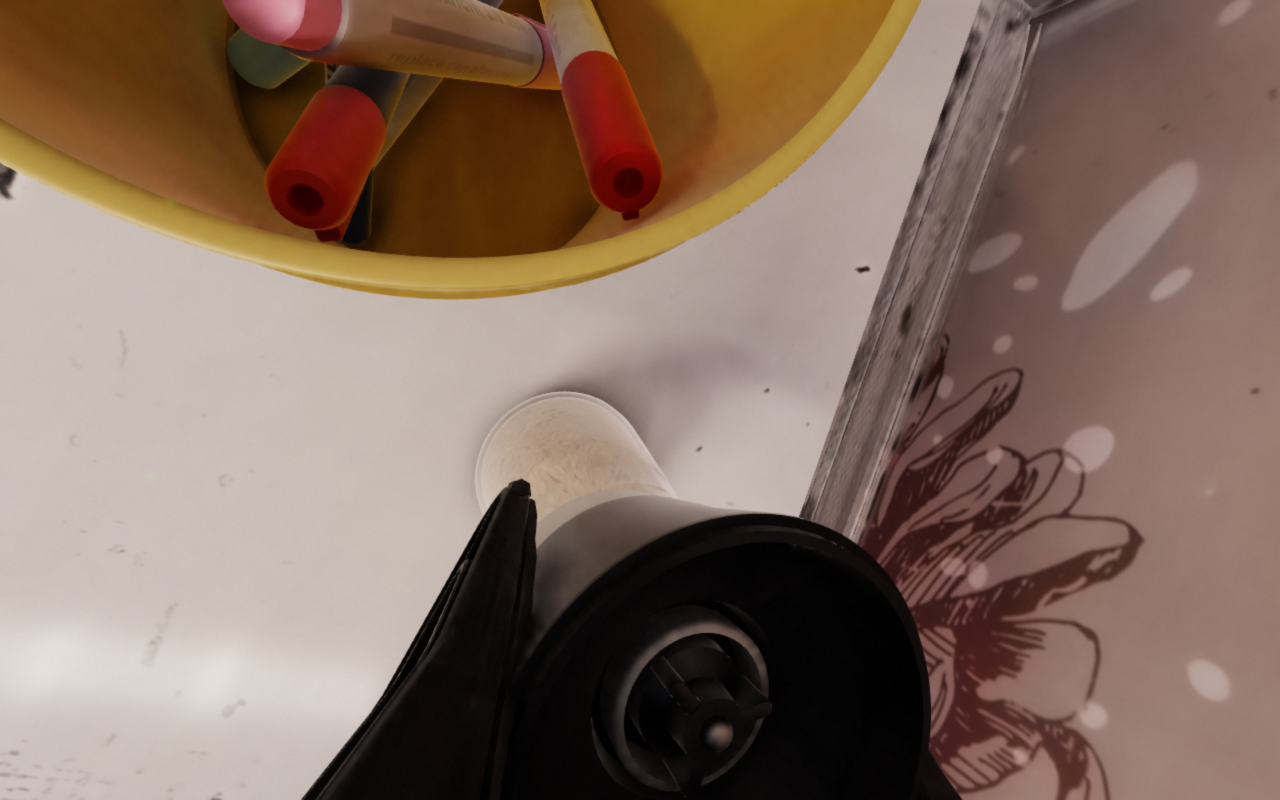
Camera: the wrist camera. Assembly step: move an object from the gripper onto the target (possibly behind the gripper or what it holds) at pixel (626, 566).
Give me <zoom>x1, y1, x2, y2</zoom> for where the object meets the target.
<zoom>380, 230, 950, 800</zoom>
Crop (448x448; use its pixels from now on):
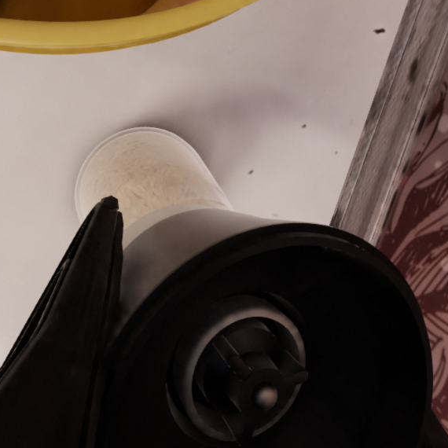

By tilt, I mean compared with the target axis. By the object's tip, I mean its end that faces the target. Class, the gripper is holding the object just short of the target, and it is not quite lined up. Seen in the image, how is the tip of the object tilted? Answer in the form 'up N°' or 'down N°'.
down 4°

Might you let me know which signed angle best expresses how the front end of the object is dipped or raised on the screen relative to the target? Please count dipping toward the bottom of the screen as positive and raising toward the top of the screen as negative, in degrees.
+4°

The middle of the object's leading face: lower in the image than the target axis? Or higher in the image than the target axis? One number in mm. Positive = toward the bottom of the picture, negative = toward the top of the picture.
1.8

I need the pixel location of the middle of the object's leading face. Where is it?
(180, 289)

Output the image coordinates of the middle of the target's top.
(193, 264)

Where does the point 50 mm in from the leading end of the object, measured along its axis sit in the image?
(269, 402)

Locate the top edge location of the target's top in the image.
(193, 198)

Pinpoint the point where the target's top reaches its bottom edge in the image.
(193, 327)

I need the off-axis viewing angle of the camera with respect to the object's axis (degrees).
28°

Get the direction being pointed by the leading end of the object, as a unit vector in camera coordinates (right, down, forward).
[-0.34, -0.06, 0.94]

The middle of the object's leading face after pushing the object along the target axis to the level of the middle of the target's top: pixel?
(172, 273)
